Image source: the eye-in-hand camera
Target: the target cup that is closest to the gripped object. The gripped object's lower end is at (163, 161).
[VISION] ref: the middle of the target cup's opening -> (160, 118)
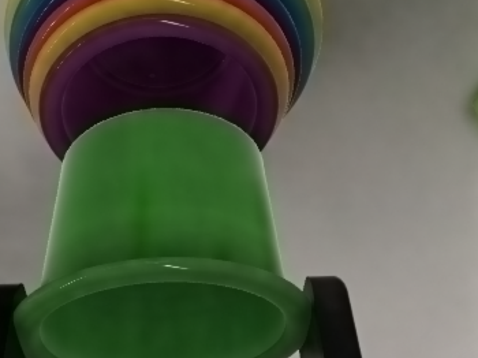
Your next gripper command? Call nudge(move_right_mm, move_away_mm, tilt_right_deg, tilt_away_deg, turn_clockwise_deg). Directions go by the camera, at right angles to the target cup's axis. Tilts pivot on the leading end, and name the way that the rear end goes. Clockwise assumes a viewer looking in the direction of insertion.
nudge(-0.6, 0.2, 1, -10, 0)

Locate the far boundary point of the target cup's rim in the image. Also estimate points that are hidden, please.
(161, 188)

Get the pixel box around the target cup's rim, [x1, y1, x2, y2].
[58, 38, 259, 188]

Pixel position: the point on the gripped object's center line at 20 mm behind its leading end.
(163, 249)

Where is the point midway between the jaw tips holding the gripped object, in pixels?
(163, 282)

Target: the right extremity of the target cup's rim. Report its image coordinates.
(260, 115)

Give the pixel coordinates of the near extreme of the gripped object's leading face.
(162, 102)

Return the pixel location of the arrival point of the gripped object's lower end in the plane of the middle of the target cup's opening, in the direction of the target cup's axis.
(162, 117)
